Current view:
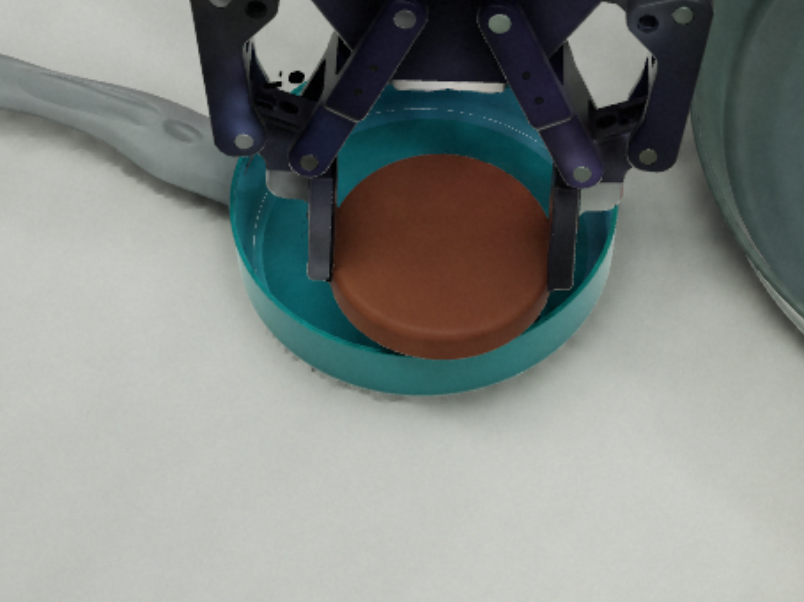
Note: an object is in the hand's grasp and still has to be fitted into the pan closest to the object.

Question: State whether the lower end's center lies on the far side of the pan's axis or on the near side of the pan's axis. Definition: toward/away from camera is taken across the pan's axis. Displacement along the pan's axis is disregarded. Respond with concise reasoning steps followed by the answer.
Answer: Lower end at [442, 269], pan at [424, 197]
Gap along the axis ≈ 8.1 mm
Pushed straight in, it lands at [442, 286]
Its miss has a component of 89.4 px to the near side
Scale that way ≈ 2.78 px/mm
Offset = 89.4 / 2.78 = 32.2 mm
So: Near side
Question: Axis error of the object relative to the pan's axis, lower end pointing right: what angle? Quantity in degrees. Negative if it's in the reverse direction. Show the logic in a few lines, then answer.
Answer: Lower end at [442, 269]
10 mm back along its center line: [442, 248]
If it were straight, that would be at [441, 248]
The difference has a component of 0.8 px right
At about 3.53 px/mm, that's 0.8 / 3.53 = 0.2 mm
Its rear end leans asin(0.2 / 10) = 1° that way, so its lower end points left
So: -1
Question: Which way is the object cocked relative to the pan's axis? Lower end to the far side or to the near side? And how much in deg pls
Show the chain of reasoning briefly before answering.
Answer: Lower end at [442, 269]
10 mm back along its center line: [442, 248]
If it were straight, that would be at [441, 248]
The difference has a component of 0.1 px to the near side
At about 2.85 px/mm, that's 0.1 / 2.85 = 0.0 mm
Its rear end leans asin(0.0 / 10) = 0° that way
So: 0°
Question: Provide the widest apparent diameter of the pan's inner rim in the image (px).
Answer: 379
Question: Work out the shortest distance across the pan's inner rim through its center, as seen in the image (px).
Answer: 300
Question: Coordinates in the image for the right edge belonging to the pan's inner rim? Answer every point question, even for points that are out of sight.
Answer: [613, 192]
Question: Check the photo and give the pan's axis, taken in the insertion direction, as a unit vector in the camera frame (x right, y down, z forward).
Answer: [-0.02, 0.64, 0.77]
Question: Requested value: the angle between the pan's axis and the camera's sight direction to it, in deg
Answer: 37
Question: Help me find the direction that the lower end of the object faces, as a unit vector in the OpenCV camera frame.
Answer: [-0.05, 0.64, 0.77]
